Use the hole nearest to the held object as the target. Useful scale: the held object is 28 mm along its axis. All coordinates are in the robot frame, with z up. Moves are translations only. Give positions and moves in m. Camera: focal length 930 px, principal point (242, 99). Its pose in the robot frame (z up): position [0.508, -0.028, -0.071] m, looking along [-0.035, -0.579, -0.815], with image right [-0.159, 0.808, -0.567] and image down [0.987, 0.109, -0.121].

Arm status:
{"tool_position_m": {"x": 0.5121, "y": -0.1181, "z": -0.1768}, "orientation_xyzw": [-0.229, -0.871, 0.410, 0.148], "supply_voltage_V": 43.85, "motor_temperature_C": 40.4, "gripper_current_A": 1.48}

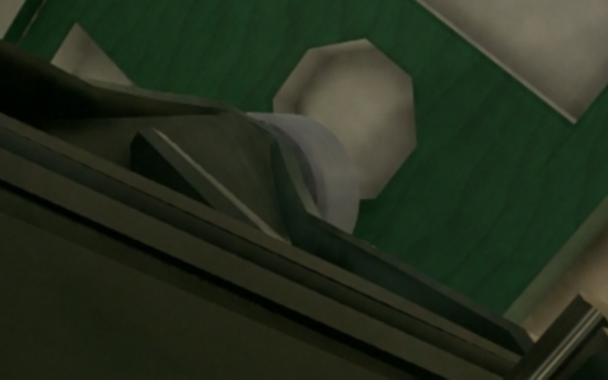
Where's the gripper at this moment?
{"x": 0.5121, "y": -0.1181, "z": -0.1768}
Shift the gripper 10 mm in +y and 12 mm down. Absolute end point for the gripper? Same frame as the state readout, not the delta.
{"x": 0.5121, "y": -0.1081, "z": -0.1888}
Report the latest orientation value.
[-0.229, -0.871, 0.410, 0.148]
